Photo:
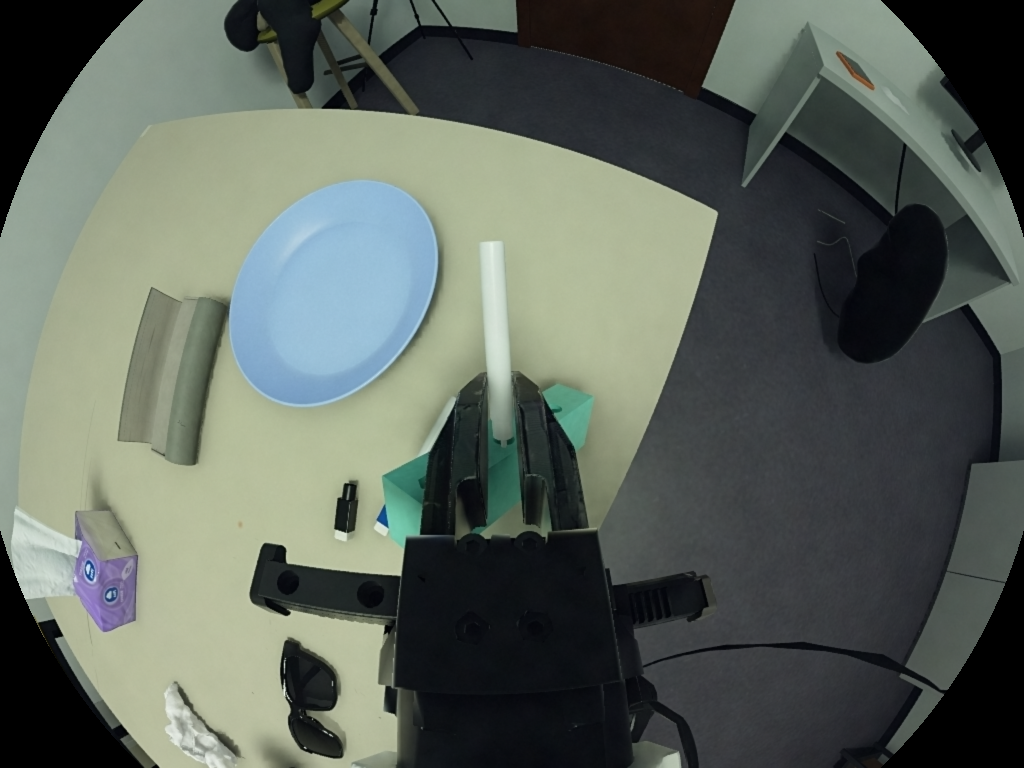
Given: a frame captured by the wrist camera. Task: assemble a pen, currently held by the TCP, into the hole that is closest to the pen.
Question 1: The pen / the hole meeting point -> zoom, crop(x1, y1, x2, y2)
crop(450, 350, 570, 470)
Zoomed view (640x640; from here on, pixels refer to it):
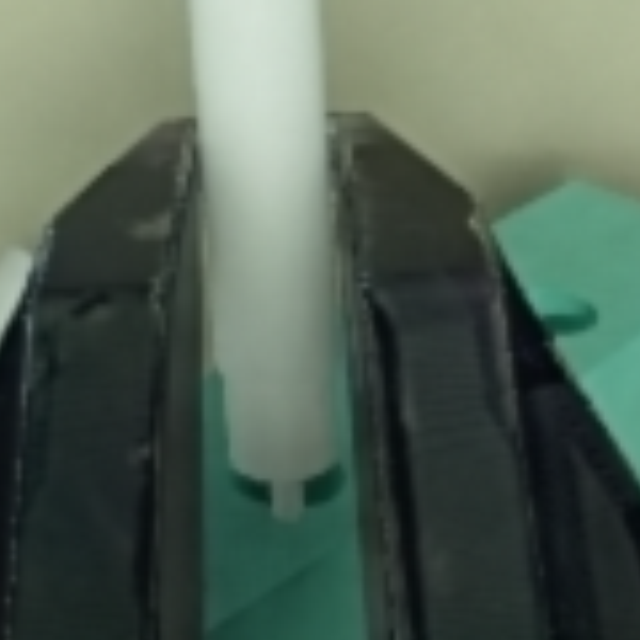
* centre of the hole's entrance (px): (285, 474)
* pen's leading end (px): (288, 519)
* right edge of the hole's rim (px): (346, 480)
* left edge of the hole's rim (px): (223, 468)
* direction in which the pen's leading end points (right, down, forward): [0.05, 0.93, 0.38]
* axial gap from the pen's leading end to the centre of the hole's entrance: 2 mm
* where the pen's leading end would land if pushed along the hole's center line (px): (286, 538)
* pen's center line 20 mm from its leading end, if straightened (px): (312, 280)

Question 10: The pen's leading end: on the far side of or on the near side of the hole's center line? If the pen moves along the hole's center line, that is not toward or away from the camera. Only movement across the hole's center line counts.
near side

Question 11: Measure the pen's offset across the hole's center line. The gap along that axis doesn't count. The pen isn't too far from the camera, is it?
No, it isn't.

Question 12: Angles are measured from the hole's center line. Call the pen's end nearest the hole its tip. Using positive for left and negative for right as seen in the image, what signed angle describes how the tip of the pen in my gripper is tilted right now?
-8°

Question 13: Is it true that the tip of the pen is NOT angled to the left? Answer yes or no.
yes
